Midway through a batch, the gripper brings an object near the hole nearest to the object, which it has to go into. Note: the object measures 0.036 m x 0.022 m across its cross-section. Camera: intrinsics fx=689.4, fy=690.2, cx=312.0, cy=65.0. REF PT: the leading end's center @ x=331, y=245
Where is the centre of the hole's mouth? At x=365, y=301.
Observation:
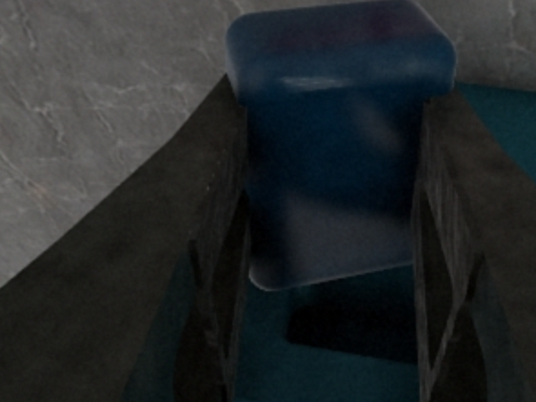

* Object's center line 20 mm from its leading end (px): x=334, y=167
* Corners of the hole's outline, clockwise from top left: x=290, y=241, x=454, y=266, x=451, y=371, x=268, y=339
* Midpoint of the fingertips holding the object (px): x=337, y=93
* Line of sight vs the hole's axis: 27°
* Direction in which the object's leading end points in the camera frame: [-0.01, 0.86, 0.51]
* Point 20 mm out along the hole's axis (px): x=371, y=253
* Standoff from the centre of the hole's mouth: 17 mm
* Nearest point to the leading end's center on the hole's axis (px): x=370, y=260
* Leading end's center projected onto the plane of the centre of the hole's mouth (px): x=329, y=287
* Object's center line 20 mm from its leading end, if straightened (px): x=333, y=187
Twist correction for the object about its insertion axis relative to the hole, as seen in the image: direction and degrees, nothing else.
clockwise 25°
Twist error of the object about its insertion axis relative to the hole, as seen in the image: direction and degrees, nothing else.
counterclockwise 25°
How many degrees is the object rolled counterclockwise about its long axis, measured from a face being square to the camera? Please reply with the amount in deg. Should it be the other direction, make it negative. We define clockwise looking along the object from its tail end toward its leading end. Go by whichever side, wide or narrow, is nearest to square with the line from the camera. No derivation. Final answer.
18
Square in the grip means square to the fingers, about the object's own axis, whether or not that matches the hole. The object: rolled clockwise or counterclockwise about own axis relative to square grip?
Counterclockwise
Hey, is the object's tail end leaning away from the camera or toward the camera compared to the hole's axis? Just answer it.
Away
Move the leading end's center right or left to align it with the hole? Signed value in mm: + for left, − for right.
-8
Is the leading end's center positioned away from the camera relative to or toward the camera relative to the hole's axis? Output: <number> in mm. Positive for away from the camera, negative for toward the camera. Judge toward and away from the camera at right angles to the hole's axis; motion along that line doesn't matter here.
2
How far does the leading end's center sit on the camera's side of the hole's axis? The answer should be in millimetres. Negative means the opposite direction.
-2
